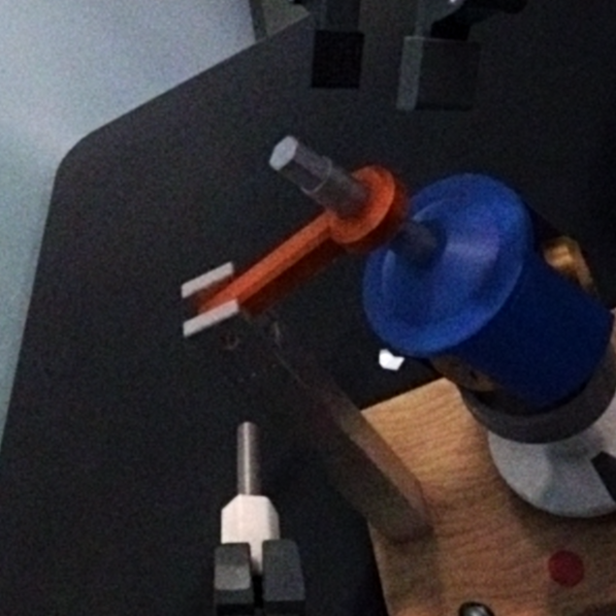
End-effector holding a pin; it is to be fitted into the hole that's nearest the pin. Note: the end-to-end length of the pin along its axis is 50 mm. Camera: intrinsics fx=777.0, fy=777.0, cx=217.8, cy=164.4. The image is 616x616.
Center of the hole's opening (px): (226, 341)
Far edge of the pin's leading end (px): (248, 435)
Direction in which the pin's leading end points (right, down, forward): [0.02, -0.46, 0.89]
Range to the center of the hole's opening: 25.2 cm
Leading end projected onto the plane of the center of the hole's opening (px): (239, 343)

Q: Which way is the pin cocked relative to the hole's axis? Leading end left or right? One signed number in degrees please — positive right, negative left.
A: +4

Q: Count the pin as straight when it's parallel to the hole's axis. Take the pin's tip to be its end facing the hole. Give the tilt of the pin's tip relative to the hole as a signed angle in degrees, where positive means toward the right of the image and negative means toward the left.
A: +4°

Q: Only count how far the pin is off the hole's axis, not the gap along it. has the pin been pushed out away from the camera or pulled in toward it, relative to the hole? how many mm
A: pushed out away from the camera, 2 mm

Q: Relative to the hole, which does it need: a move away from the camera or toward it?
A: toward

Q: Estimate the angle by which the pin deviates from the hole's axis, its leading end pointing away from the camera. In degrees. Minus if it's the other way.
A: +11

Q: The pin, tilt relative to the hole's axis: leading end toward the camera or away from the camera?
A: Away
